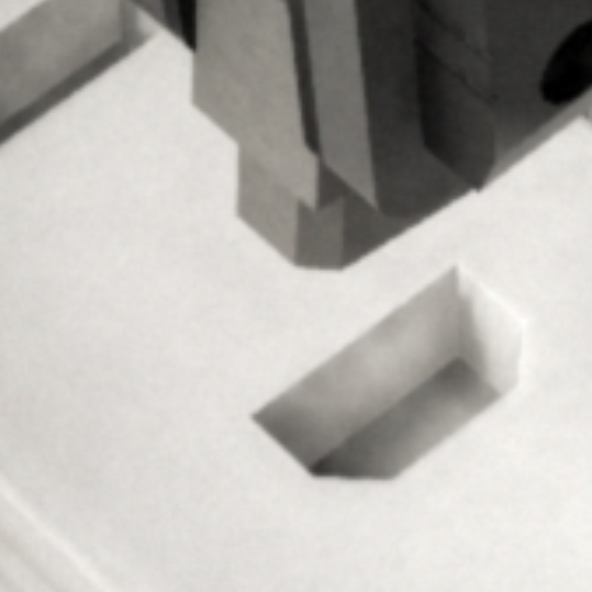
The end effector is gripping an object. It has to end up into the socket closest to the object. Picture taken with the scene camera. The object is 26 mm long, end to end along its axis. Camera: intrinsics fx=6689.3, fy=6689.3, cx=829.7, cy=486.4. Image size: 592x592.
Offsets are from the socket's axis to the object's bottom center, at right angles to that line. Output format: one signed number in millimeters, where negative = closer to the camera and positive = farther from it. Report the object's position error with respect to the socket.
-1

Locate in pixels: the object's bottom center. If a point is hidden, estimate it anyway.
(373, 190)

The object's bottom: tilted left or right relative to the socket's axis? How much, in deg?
Left, 3.3°

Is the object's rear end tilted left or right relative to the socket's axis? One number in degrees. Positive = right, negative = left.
3.3

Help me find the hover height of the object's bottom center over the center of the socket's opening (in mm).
23 mm

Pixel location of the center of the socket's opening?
(404, 383)

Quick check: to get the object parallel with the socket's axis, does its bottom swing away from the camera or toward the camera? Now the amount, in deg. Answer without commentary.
Away, 7.4°

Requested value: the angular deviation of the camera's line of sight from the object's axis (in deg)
43.1°
